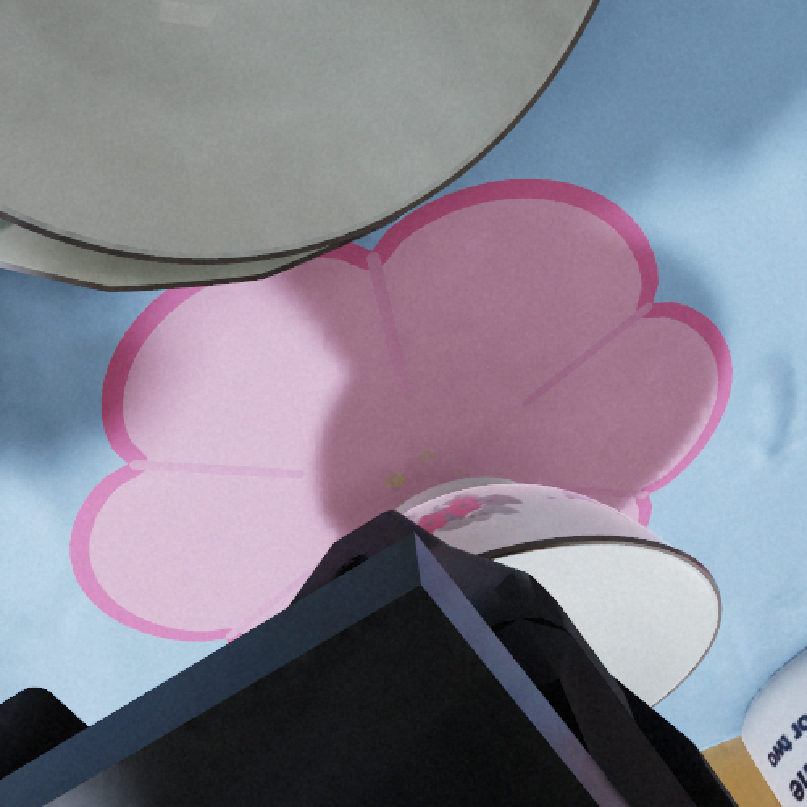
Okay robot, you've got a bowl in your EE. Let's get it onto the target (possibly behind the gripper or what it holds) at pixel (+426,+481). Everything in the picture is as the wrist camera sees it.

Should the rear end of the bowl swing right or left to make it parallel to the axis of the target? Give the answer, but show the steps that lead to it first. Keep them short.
Leading end at (458, 535)
10 mm back along its center line: (470, 571)
If it were straight, that would be at (473, 569)
The difference has a component of 4.6 px left
At about 4.56 px/mm, that's 4.6 / 4.56 = 1.0 mm
Its rear end leans asin(1.0 / 10) = 6° that way, so its leading end points right
Answer: right

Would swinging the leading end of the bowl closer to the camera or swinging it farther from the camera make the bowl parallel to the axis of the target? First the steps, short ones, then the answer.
If it were straight, the bowl would be seen about 53° from end-on
It's seen about 55° from end-on
Its rear end leans 55 - 53 = 2° farther from the camera, so its leading end points closer to the camera
Answer: farther

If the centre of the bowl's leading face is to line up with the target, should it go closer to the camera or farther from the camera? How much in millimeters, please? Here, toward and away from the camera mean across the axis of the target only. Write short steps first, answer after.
Leading end at (458, 535), target at (426, 481)
Gap along the axis ≈ 14.7 mm
Pushed straight on, it lands at (437, 491)
Its miss has a component of 13.4 px farther from the camera
Scale that way ≈ 2.78 px/mm
Offset = 13.4 / 2.78 = 4.8 mm
Answer: closer, 4.8 mm

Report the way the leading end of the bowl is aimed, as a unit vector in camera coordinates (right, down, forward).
[-0.22, -0.69, 0.69]

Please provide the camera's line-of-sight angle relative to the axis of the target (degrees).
49°
